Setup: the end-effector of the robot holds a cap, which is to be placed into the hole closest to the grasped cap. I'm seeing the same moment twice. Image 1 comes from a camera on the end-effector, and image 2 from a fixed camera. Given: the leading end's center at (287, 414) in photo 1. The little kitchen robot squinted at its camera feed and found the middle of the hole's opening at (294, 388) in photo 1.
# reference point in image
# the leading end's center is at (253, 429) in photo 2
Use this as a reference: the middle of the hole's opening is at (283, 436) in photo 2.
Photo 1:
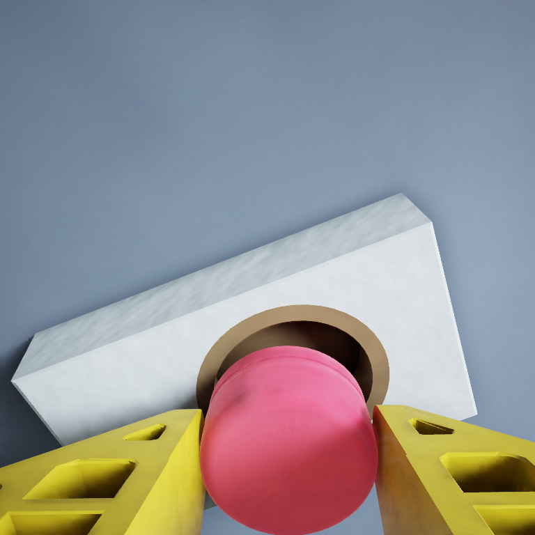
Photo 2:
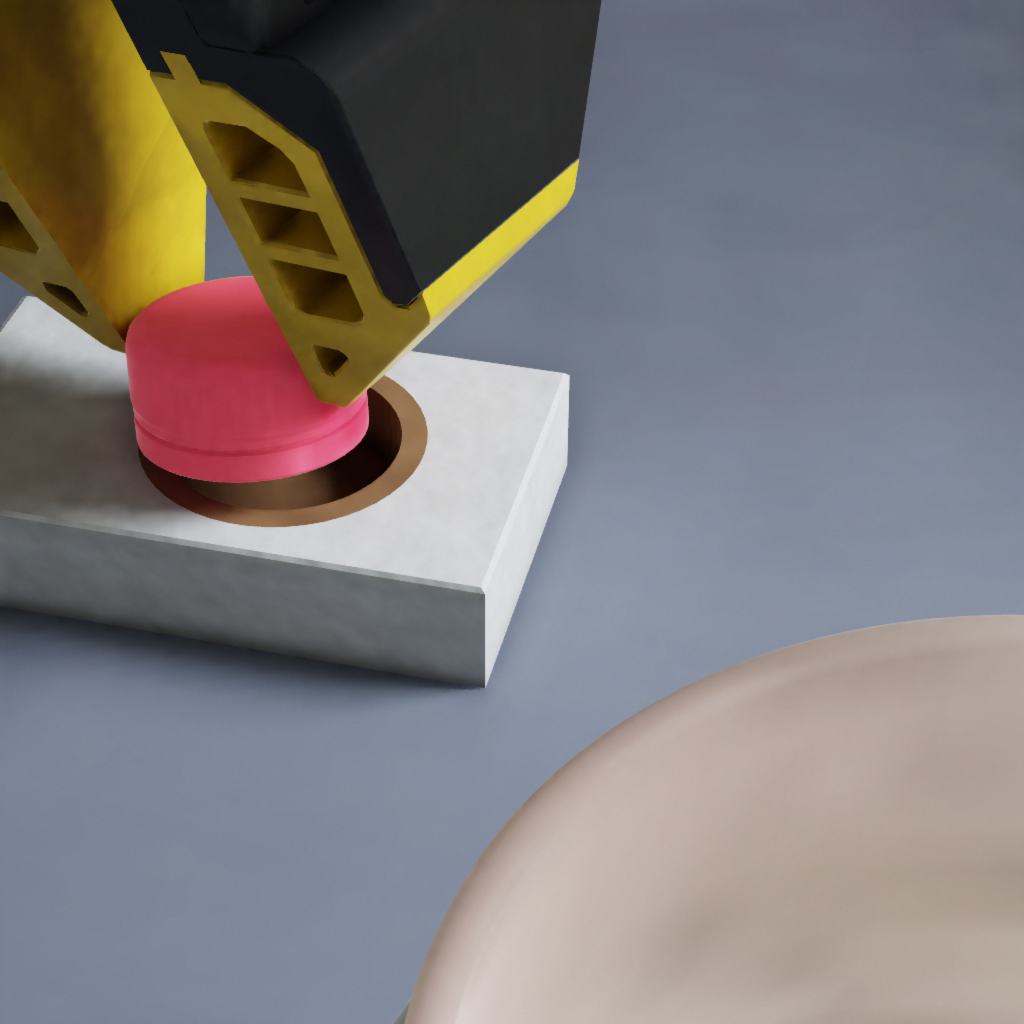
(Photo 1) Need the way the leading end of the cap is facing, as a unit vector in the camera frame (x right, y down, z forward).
[0.02, -0.34, 0.94]
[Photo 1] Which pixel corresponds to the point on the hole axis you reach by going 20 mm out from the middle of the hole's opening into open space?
(312, 466)
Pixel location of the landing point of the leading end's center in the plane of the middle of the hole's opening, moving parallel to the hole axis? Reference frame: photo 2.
(254, 446)
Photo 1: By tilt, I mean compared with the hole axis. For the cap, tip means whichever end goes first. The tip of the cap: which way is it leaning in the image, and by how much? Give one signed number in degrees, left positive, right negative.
-6°
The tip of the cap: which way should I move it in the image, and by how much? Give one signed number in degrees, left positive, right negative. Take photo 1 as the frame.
6°
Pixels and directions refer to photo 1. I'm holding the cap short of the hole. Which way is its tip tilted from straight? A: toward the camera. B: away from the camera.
B
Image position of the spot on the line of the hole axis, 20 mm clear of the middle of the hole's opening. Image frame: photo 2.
(275, 314)
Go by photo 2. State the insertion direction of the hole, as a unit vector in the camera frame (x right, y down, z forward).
[-0.01, 0.78, 0.62]
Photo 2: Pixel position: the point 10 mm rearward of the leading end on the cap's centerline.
(247, 362)
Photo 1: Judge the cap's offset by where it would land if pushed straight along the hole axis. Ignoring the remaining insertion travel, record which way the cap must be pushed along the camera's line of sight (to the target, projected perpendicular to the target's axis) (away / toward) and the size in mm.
Toward, 3.6 mm
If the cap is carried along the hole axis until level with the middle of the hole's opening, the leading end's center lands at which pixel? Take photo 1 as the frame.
(285, 404)
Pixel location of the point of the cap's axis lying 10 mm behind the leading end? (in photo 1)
(287, 447)
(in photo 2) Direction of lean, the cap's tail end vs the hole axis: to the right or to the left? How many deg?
1 degree left
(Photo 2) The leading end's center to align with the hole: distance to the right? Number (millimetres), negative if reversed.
+4.0
